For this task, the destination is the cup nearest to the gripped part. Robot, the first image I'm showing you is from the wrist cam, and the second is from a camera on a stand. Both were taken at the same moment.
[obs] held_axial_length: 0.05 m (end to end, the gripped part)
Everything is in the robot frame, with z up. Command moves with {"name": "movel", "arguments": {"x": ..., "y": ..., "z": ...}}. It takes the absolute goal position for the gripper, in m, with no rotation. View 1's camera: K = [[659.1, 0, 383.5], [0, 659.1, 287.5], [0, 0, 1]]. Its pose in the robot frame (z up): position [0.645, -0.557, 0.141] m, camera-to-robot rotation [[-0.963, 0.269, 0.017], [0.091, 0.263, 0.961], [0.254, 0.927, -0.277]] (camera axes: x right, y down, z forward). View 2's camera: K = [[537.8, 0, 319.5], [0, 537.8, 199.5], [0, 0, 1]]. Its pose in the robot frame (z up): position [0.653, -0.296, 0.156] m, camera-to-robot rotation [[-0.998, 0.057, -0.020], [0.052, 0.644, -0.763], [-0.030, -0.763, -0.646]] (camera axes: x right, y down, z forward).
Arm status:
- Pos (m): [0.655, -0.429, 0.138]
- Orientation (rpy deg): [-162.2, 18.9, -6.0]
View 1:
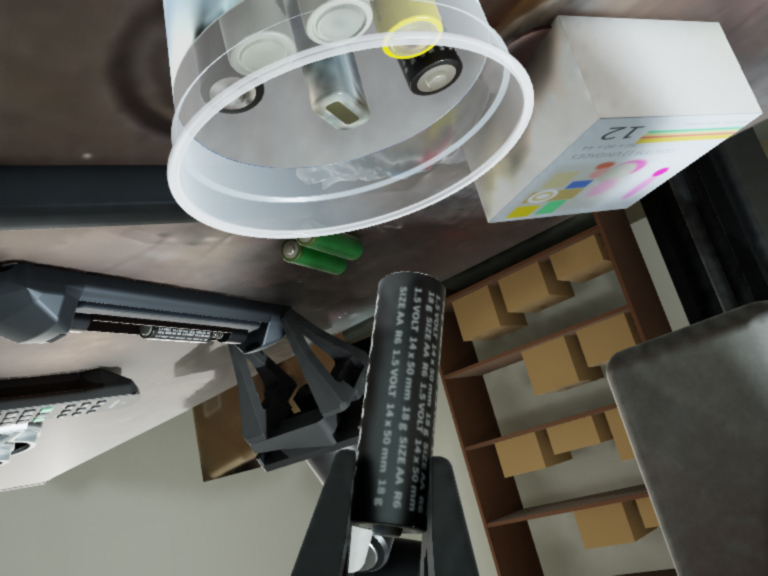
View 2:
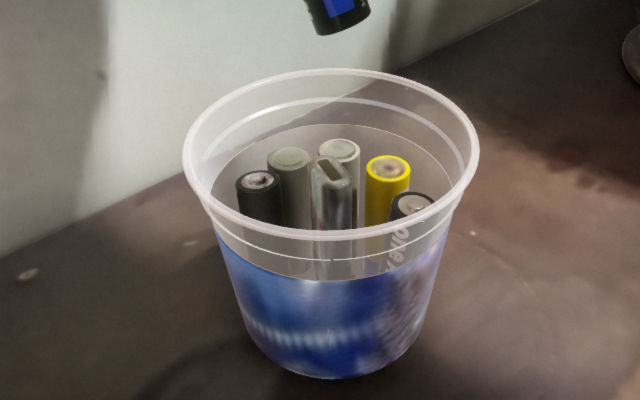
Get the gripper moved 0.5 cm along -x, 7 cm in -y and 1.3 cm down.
{"name": "movel", "arguments": {"x": 0.650, "y": -0.499, "z": 0.125}}
